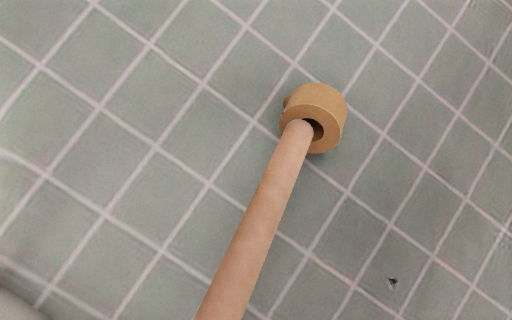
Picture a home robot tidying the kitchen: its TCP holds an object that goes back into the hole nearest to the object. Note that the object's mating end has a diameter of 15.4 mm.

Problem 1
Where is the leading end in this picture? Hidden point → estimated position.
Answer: [301, 127]
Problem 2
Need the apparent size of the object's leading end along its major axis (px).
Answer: 25 px
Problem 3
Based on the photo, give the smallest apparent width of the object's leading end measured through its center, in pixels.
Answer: 18 px
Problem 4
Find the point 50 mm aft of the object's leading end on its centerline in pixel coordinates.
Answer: [271, 195]
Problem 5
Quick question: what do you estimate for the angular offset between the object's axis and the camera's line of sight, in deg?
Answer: 42°
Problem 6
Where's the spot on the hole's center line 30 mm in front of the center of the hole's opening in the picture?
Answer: [294, 168]
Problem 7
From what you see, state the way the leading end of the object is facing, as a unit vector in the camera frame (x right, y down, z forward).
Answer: [0.35, -0.68, 0.65]
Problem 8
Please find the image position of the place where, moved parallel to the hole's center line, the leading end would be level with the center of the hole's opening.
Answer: [301, 126]
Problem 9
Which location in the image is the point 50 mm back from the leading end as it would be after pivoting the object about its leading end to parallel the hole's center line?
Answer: [273, 195]
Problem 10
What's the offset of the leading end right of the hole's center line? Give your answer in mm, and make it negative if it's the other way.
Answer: -4
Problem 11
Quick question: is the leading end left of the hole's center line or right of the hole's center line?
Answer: left
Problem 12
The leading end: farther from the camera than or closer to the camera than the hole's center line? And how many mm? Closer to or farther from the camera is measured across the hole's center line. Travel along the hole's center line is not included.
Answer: 0 mm
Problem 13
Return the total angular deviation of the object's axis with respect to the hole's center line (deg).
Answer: 1°
